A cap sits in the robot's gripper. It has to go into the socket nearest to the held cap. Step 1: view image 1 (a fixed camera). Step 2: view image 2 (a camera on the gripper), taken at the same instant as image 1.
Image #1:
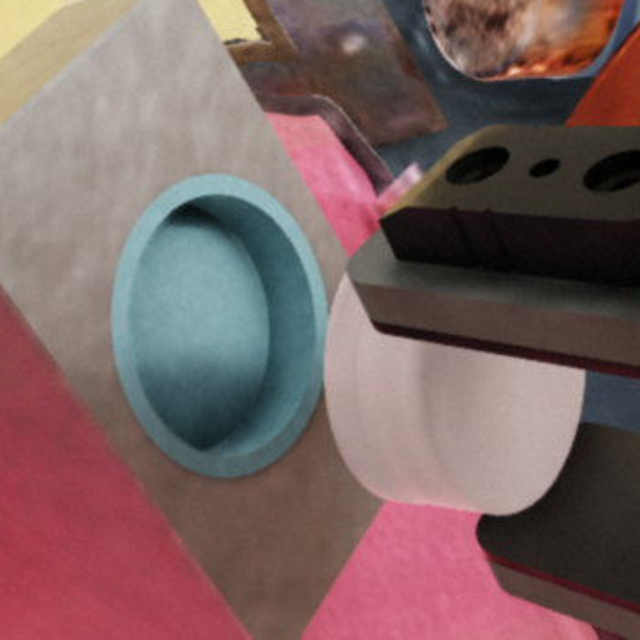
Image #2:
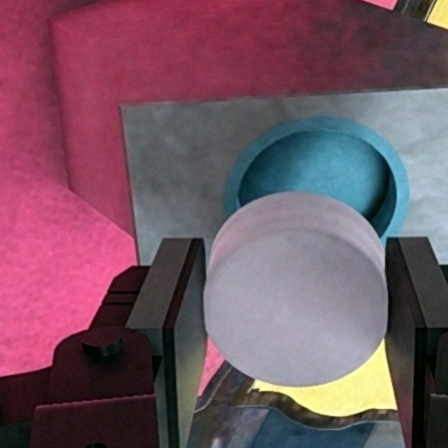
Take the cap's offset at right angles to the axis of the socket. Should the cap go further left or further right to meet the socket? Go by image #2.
right
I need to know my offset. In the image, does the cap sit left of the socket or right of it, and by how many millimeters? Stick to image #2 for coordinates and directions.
Left of it, 6 mm
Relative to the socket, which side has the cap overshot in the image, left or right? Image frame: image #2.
Left
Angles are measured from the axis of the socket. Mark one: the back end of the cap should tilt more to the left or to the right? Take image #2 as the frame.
right
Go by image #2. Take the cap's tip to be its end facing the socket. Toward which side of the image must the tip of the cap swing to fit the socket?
Left
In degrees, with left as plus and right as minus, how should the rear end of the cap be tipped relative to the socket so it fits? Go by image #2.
-6°
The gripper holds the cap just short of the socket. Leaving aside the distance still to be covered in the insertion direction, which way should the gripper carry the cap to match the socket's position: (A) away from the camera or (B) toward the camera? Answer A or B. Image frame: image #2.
A
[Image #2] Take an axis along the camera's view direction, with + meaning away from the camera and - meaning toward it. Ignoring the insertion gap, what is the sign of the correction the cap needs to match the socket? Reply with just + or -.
+
